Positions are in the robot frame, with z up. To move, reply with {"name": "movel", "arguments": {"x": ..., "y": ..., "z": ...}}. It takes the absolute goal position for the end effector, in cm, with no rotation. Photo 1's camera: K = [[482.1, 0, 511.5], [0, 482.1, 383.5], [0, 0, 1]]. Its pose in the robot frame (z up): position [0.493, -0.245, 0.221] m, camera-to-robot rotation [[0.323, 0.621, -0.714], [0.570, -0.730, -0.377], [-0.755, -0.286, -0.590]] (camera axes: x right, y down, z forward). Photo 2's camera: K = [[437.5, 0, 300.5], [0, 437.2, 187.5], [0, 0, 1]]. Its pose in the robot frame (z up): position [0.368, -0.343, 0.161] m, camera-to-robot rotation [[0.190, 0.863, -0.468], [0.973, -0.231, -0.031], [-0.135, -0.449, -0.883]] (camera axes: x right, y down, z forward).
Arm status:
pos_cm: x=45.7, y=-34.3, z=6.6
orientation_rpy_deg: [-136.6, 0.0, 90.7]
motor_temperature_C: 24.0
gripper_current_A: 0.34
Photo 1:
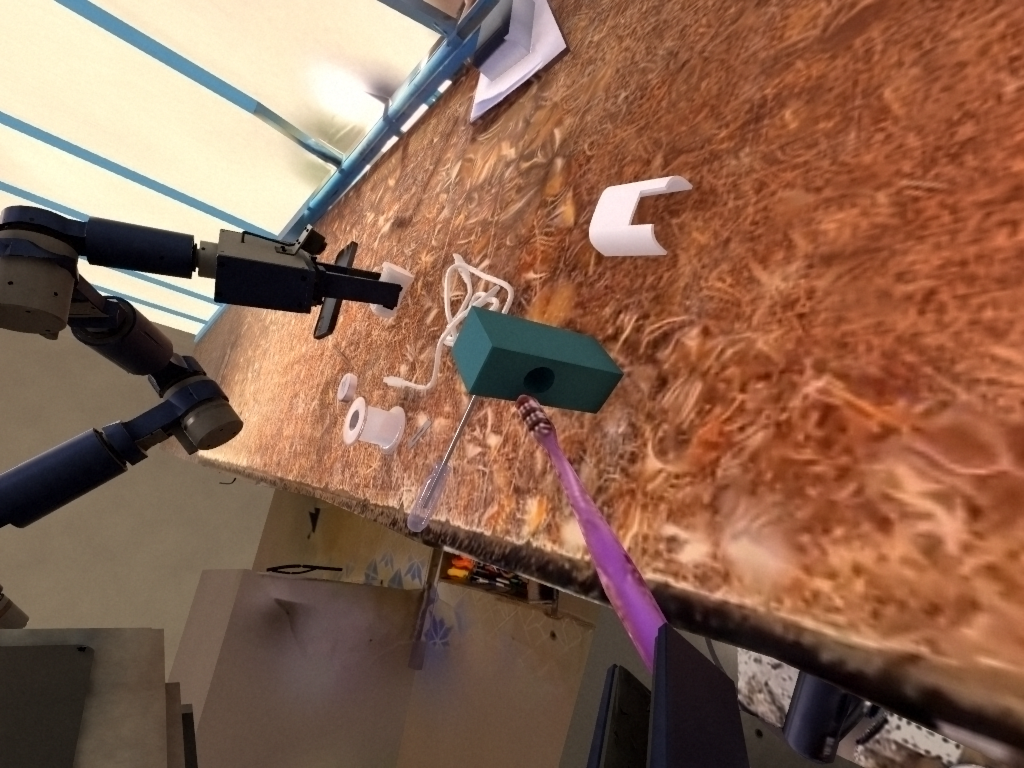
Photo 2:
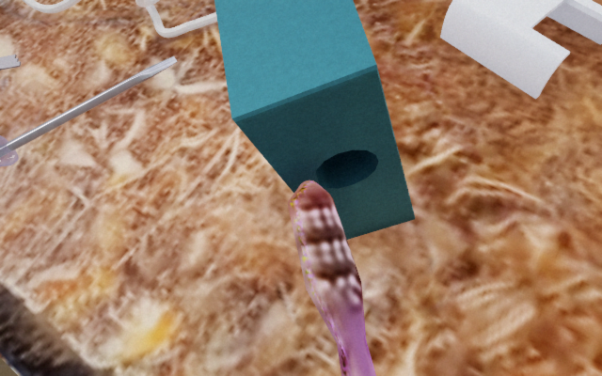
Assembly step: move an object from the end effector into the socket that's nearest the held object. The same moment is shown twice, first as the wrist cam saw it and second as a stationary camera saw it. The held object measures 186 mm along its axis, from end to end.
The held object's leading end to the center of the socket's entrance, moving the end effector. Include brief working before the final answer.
Now at x=45.7, y=-34.3, z=6.6
Move by x=-0.5, y=1.1, z=-0.5
x: 45.7 - 0.5 = 45.2
y: -34.3 + 1.1 = -33.2
z: 6.6 - 0.5 = 6.1
Answer: {"name": "movel", "arguments": {"x": 45.2, "y": -33.2, "z": 6.1}}

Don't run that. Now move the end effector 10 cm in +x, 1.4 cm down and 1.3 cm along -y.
{"name": "movel", "arguments": {"x": 55.7, "y": -35.6, "z": 5.2}}
